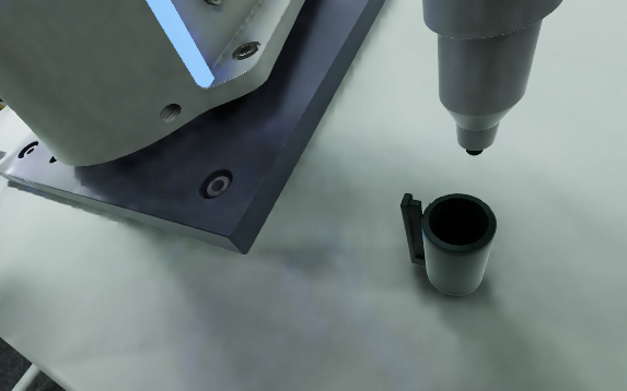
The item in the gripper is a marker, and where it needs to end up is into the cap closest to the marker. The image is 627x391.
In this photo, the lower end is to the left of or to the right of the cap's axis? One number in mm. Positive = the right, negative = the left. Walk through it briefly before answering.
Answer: Lower end at (474, 152), cap at (457, 220)
Gap along the axis ≈ 17.5 mm
Pushed straight in, it lands at (469, 198)
Its miss has a component of 10.2 px to the right
Scale that way ≈ 4.28 px/mm
Offset = 10.2 / 4.28 = 2.4 mm
=> +2.4
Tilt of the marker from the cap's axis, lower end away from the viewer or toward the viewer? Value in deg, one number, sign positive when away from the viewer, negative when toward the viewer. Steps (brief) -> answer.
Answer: Lower end at (474, 152)
20 mm back along its center line: (482, 68)
If it were straight, that would be at (482, 69)
The difference has a component of 1.0 px away from the viewer
At about 3.75 px/mm, that's 1.0 / 3.75 = 0.3 mm
Its top leans asin(0.3 / 20) = 1° that way, so its lower end points toward the viewer
=> -1
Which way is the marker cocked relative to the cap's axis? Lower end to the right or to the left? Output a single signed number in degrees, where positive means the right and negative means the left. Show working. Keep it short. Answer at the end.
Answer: Lower end at (474, 152)
20 mm back along its center line: (482, 68)
If it were straight, that would be at (482, 69)
The difference has a component of 0.1 px to the left
At about 6.83 px/mm, that's 0.1 / 6.83 = 0.0 mm
Its top leans asin(0.0 / 20) = 0° that way
=> 0
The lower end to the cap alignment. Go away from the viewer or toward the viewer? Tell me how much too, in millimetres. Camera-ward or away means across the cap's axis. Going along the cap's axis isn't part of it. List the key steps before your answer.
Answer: Lower end at (474, 152), cap at (457, 220)
Gap along the axis ≈ 17.5 mm
Pushed straight in, it lands at (469, 198)
Its miss has a component of 22.7 px away from the viewer
Scale that way ≈ 3.27 px/mm
Offset = 22.7 / 3.27 = 6.9 mm
=> toward, 6.9 mm
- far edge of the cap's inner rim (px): (459, 198)
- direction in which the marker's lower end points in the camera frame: [0.30, 0.56, 0.77]
